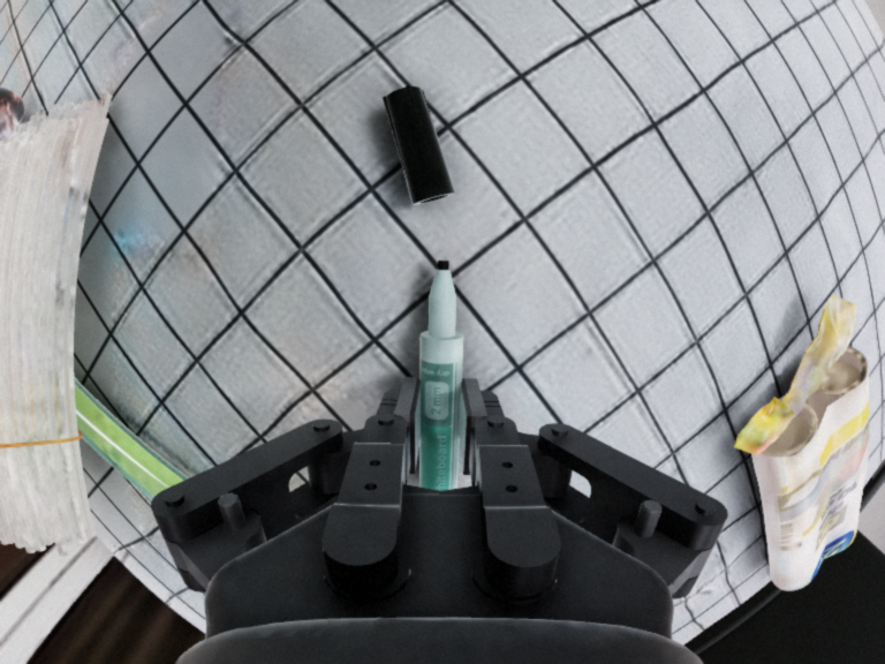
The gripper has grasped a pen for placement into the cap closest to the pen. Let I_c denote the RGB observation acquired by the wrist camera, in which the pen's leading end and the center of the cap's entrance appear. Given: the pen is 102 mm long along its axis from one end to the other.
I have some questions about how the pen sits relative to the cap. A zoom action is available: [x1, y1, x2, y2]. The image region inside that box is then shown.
[340, 170, 540, 370]
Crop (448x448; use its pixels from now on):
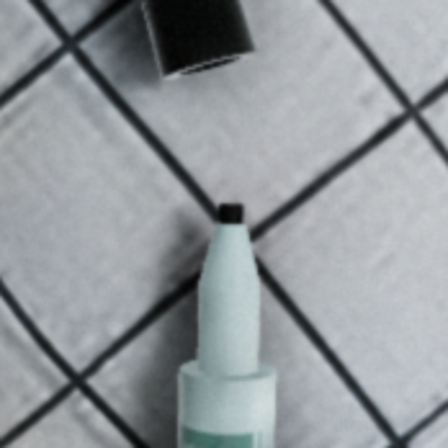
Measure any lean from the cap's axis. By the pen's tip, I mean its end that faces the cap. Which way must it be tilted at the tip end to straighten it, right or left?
left
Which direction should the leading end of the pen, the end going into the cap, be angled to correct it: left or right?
left
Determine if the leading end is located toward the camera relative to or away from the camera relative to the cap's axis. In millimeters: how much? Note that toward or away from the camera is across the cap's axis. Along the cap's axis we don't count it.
Hard to tell from this view: probably between 5.0 mm toward and 15.0 mm away. A closer look or another angle would help.
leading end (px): [231, 203]
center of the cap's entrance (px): [209, 66]
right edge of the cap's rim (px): [241, 57]
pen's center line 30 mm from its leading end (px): [227, 384]
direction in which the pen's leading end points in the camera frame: [0.02, -0.97, -0.23]
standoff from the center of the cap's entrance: 22.3 mm
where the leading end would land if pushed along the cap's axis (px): [193, 70]
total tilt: 17°
